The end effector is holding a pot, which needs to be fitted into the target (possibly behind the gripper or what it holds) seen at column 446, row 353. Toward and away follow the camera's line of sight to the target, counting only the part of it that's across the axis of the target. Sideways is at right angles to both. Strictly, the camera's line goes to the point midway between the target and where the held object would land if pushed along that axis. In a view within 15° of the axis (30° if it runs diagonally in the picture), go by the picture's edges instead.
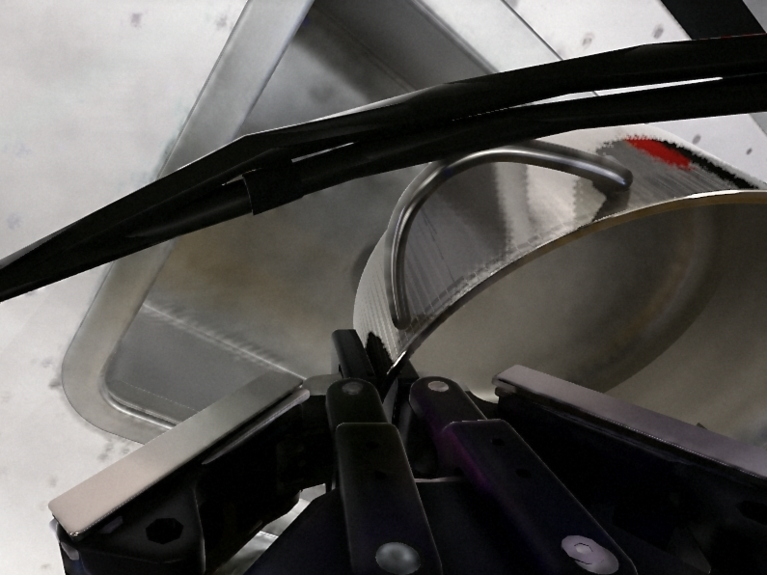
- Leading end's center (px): x=517, y=283
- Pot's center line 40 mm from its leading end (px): x=568, y=362
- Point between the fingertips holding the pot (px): x=360, y=355
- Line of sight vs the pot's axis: 44°
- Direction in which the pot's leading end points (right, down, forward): [-0.06, -0.70, 0.72]
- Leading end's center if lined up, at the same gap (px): x=457, y=366
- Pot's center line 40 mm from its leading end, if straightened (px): x=590, y=343
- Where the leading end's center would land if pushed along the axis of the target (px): x=503, y=271
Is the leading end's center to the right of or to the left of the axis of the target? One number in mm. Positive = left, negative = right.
-35
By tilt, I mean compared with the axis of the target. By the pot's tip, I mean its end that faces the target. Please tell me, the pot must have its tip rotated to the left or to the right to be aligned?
To the left.
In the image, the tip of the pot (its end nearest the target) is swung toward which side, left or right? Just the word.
right
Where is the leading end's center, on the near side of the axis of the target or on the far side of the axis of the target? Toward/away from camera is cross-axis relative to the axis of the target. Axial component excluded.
Near side
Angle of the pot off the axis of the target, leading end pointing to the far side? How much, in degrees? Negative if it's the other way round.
-2
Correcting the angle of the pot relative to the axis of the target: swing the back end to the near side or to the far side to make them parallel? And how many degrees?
Near side, 2°
